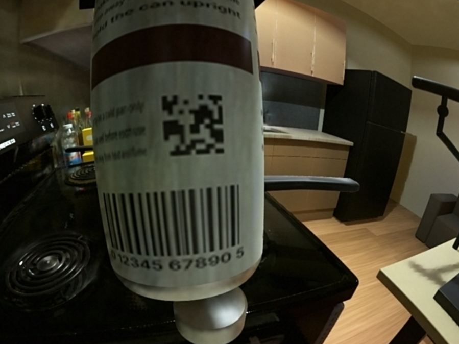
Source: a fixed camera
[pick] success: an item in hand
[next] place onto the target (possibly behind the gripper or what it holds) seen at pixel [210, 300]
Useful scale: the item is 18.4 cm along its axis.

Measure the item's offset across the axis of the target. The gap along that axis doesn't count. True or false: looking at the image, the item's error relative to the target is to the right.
False
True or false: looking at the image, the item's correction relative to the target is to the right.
True
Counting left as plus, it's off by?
8 mm
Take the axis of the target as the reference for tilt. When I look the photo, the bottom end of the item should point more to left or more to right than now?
left
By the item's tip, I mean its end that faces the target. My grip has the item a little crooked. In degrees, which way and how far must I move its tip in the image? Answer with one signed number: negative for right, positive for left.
2.7°
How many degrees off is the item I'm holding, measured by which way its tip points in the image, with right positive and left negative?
2.7°
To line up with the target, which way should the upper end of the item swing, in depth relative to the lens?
Toward the lens
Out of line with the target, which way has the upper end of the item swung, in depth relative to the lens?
Away from the lens
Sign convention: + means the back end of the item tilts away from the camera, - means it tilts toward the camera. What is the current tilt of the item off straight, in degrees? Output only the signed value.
+13.1
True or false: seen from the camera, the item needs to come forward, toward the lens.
True
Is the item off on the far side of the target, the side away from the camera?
Yes
